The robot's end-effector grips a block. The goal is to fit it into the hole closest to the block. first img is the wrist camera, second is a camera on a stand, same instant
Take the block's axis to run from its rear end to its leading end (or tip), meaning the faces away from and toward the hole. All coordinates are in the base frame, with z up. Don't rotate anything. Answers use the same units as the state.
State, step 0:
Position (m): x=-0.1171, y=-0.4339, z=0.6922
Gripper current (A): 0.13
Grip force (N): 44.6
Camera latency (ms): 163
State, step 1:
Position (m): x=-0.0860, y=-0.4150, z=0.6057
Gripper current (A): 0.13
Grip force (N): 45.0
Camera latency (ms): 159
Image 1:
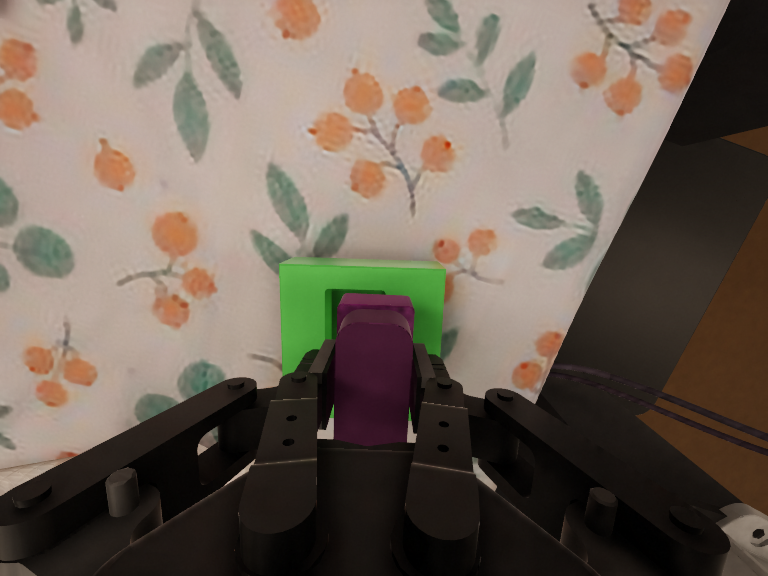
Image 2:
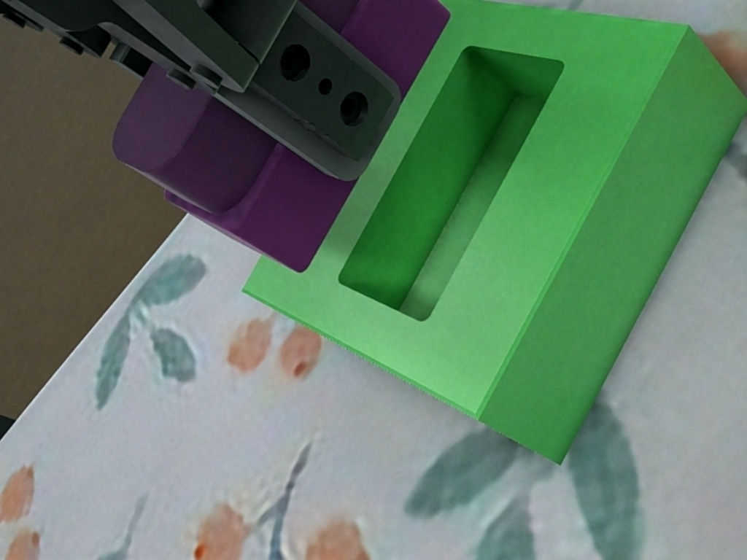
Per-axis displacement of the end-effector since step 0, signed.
x=0.0311, y=0.0189, z=-0.0865
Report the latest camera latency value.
159 ms
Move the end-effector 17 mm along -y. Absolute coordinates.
x=-0.0860, y=-0.4320, z=0.6057
